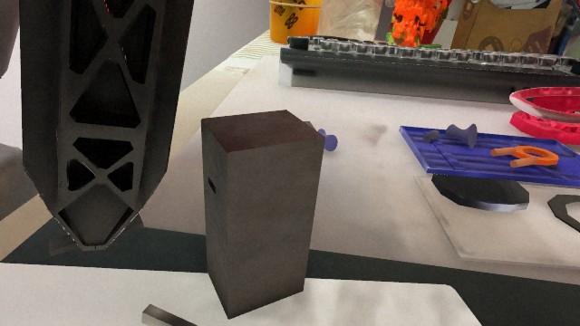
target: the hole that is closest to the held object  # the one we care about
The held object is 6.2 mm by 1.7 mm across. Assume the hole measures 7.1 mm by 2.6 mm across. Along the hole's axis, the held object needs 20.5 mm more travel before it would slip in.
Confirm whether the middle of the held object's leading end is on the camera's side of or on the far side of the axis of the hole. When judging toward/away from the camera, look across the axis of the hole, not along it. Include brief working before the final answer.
Leading end at [142, 220], hole at [211, 184]
Gap along the axis ≈ 20.5 mm
Pushed straight in, it lands at [209, 204]
Its miss has a component of 5.8 px away from the camera
Scale that way ≈ 0.76 px/mm
Offset = 5.8 / 0.76 = 7.6 mm
So: far side

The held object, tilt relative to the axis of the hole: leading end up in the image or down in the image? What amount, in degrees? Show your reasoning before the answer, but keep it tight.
Leading end at [142, 220]
20 mm back along its center line: [64, 244]
If it were straight, that would be at [62, 237]
The difference has a component of 6.7 px down in the image
At about 3.7 px/mm, that's 6.7 / 3.7 = 1.8 mm
Its tail end leans asin(1.8 / 20) = 5° that way, so its leading end points up in the image
So: up, 5°

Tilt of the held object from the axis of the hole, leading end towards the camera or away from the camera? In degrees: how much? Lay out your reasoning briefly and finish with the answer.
Leading end at [142, 220]
20 mm back along its center line: [64, 244]
If it were straight, that would be at [62, 237]
The difference has a component of 0.4 px away from the camera
At about 0.61 px/mm, that's 0.4 / 0.61 = 0.7 mm
Its tail end leans asin(0.7 / 20) = 2° that way, so its leading end points towards the camera
So: towards, 2°
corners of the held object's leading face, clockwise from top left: [139, 213], [142, 222], [144, 227], [141, 217]
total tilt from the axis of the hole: 6°
